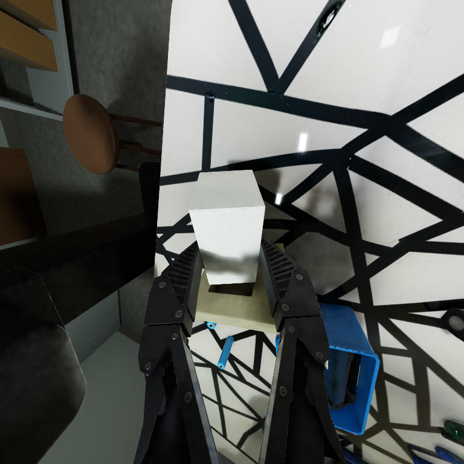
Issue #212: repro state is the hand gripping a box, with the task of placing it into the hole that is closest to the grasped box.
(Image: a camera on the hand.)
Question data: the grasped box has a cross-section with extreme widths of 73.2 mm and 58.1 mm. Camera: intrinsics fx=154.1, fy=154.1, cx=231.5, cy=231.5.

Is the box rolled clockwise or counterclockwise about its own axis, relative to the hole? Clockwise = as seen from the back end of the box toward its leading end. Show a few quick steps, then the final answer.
Across its leading end, its midline runs from (210, 261) to (251, 258)
Matched to the hole, that would run from (211, 256) to (251, 263)
So it's rolled about 16° counterclockwise
Answer: counterclockwise
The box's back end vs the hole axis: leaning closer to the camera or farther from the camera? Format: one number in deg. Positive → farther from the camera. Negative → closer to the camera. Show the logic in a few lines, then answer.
Leading end at (231, 259)
50 mm back along its center line: (229, 234)
If it were straight, that would be at (220, 232)
The difference has a component of 3.6 px closer to the camera
At about 0.49 px/mm, that's 3.6 / 0.49 = 7.3 mm
Its back end leans asin(7.3 / 50) = 8° that way, so its leading end points farther from the camera
Answer: -8
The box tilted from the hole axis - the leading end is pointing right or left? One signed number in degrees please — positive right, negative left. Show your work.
Leading end at (231, 259)
50 mm back along its center line: (229, 234)
If it were straight, that would be at (220, 232)
The difference has a component of 7.6 px right
At about 0.83 px/mm, that's 7.6 / 0.83 = 9.2 mm
Its back end leans asin(9.2 / 50) = 11° that way, so its leading end points left
Answer: -11
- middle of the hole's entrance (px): (235, 270)
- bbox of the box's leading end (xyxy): [209, 240, 255, 285]
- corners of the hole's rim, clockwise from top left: (223, 251), (258, 251), (251, 296), (207, 291)
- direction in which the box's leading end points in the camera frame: [0.04, 0.73, 0.68]
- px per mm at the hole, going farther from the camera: 0.5
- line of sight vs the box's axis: 37°
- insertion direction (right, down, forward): [0.25, 0.77, 0.59]
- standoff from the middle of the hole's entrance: 19.8 mm
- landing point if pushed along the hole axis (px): (234, 268)
